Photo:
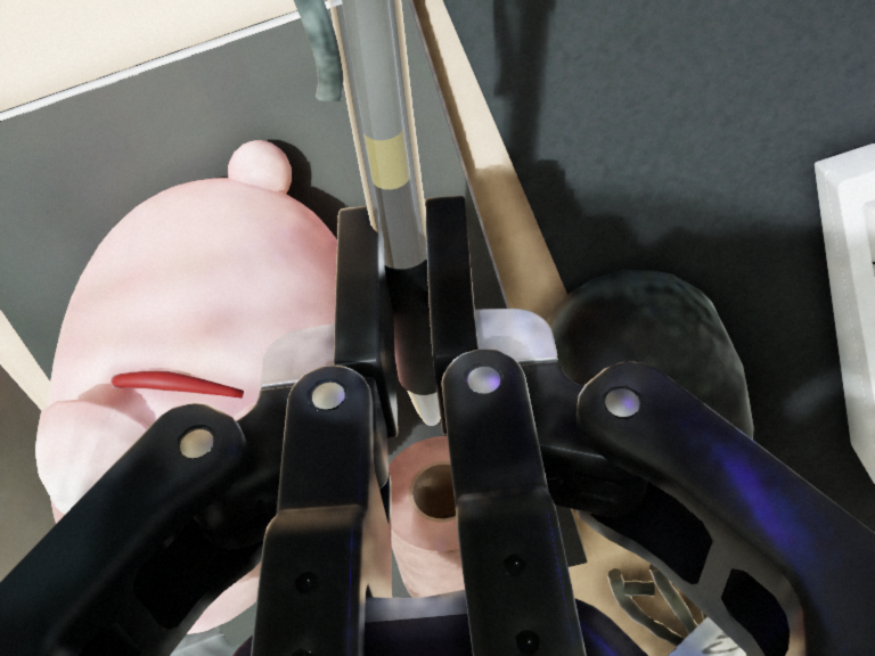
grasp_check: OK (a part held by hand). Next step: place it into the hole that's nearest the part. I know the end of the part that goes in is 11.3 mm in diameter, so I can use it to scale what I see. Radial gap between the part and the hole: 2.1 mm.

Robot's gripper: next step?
Move the part 1.5 mm closer to the camera. Then guide it straight in.
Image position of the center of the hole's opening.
[443, 490]
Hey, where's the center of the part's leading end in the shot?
[431, 419]
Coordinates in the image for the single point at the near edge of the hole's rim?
[448, 518]
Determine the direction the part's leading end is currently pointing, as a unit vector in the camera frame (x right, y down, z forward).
[0.08, 0.63, 0.77]
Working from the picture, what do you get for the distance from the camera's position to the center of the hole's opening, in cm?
22.5 cm
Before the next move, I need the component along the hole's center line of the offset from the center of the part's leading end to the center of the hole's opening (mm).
30.8 mm
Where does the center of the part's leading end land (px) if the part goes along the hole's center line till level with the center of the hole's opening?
[444, 485]
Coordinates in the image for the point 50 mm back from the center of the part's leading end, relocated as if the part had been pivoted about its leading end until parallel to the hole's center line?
[403, 270]
